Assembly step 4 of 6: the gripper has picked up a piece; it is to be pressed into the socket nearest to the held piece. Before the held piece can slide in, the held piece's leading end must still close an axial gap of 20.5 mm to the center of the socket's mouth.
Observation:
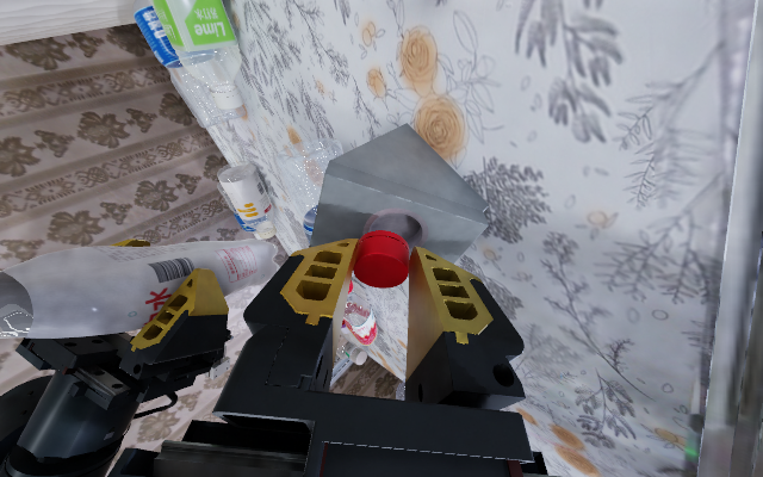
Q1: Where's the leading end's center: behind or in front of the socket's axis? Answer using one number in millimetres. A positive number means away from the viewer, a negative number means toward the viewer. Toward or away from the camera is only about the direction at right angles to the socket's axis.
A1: -7.7

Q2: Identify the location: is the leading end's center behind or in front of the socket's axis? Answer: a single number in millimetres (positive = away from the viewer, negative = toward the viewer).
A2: -7.7

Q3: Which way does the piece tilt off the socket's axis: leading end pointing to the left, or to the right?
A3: right

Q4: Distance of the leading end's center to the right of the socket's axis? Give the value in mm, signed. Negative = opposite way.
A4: -7.2

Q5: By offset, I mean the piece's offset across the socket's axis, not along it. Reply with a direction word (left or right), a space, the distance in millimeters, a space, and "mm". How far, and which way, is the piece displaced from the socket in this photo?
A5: left 7.2 mm

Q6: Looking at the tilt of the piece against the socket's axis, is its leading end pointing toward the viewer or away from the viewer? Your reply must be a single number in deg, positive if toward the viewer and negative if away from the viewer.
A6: 0

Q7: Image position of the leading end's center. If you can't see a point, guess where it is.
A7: (382,249)

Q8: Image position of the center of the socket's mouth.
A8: (395,234)

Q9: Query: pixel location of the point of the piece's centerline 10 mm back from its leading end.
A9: (381,262)

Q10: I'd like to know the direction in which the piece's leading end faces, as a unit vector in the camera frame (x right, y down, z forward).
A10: [0.10, -0.70, 0.71]

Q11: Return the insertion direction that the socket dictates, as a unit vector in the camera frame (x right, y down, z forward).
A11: [0.04, -0.71, 0.70]

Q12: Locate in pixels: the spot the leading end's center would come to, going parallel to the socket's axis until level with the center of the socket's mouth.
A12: (384,225)
